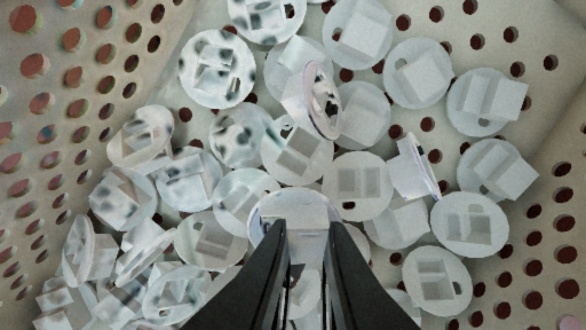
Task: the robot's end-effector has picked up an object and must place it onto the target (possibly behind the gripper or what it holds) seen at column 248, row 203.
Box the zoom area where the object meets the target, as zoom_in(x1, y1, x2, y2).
zoom_in(170, 80, 420, 330)
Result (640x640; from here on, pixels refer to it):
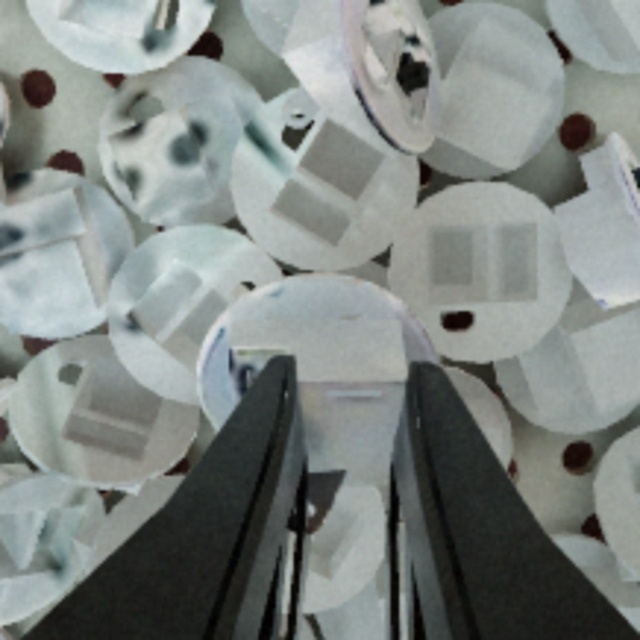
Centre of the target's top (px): [199, 315]
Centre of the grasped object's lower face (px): [317, 371]
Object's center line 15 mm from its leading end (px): [319, 443]
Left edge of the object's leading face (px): [200, 354]
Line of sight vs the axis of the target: 17°
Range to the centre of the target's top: 14.4 cm
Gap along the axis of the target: 31.0 mm
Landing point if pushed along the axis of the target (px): [312, 313]
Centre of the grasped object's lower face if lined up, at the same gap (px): [173, 375]
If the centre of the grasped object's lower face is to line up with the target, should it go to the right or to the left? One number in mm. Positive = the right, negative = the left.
-19.9
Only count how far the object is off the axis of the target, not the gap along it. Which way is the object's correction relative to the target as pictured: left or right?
Left
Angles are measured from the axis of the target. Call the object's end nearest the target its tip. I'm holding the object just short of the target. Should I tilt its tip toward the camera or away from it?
Away from the camera.
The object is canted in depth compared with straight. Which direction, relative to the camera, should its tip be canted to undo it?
Away from the camera
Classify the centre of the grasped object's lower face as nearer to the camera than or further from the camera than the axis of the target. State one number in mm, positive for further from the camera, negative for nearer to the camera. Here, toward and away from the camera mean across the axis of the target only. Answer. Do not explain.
-4.1
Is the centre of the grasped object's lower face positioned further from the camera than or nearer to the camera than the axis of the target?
Nearer
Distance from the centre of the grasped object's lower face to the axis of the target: 20.3 mm
